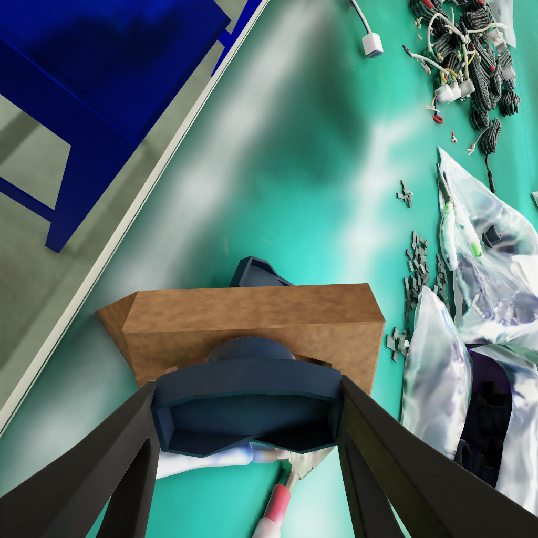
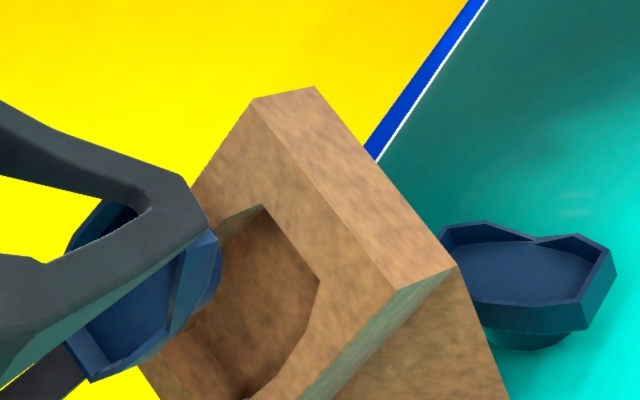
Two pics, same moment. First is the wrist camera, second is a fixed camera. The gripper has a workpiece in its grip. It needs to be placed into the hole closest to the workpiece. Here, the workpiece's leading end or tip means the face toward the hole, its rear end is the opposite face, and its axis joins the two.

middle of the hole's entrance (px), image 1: (249, 389)
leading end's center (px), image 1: (250, 361)
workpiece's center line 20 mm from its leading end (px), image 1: (250, 415)
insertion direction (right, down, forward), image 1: [-0.04, -0.54, 0.84]
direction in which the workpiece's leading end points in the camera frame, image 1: [-0.03, -0.56, 0.83]
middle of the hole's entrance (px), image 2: (231, 314)
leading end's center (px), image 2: (185, 260)
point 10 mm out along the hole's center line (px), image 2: (201, 325)
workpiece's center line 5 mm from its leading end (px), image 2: (170, 265)
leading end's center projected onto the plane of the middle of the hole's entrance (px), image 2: (193, 257)
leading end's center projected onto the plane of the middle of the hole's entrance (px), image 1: (250, 355)

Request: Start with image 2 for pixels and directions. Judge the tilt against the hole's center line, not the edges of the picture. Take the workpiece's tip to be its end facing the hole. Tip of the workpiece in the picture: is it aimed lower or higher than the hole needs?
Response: higher

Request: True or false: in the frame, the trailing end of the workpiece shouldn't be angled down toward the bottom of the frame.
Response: True

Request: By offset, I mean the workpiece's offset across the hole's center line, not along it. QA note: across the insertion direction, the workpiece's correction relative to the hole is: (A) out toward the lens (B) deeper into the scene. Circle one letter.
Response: A

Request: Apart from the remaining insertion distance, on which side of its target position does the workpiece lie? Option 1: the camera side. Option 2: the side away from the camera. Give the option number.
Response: 2
